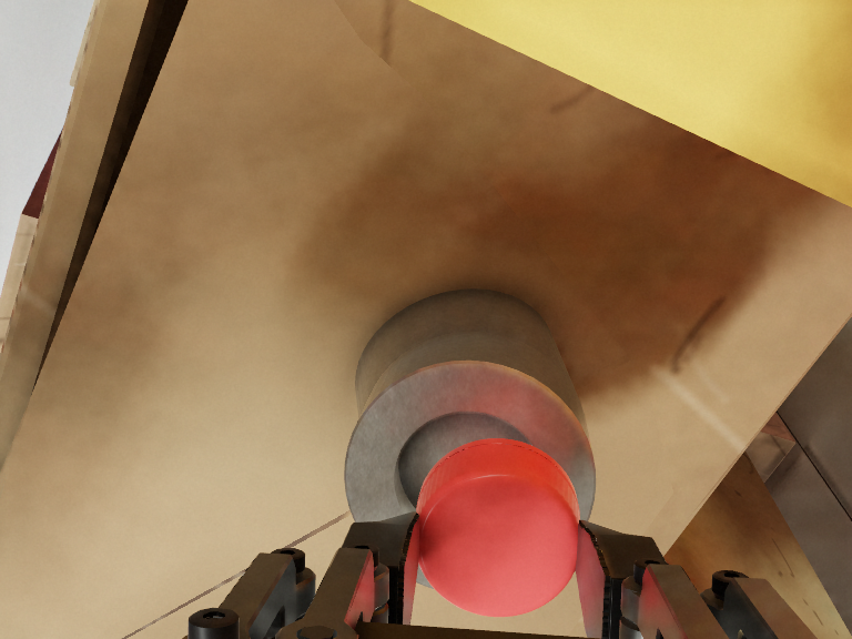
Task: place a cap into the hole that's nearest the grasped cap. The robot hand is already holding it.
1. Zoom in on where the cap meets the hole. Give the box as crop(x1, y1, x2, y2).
crop(320, 299, 660, 639)
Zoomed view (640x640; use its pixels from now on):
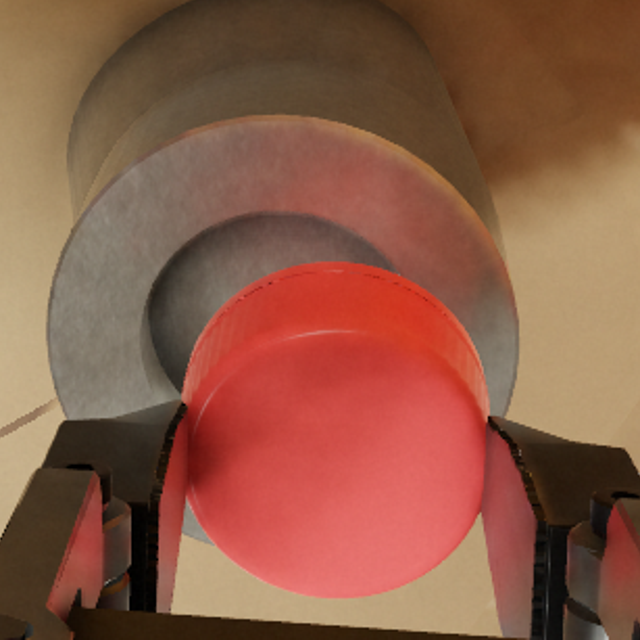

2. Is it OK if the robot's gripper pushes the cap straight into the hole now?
Not yet. Swing the cap's back end 3° towards the camera, pivoting on its leading end. Shift the cap 8 mm left and 6 mm away from the camera. Then push it straight in.

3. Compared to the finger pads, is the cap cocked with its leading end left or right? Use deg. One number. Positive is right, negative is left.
1

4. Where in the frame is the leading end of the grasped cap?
[334, 400]

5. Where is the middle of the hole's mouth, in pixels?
[280, 344]

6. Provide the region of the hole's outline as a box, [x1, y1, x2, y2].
[140, 211, 421, 472]

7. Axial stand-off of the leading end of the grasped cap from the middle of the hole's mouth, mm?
30 mm

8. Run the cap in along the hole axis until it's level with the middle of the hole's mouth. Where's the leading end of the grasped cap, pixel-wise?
[338, 313]

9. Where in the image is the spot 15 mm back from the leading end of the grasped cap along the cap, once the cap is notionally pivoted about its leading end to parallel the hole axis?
[332, 452]
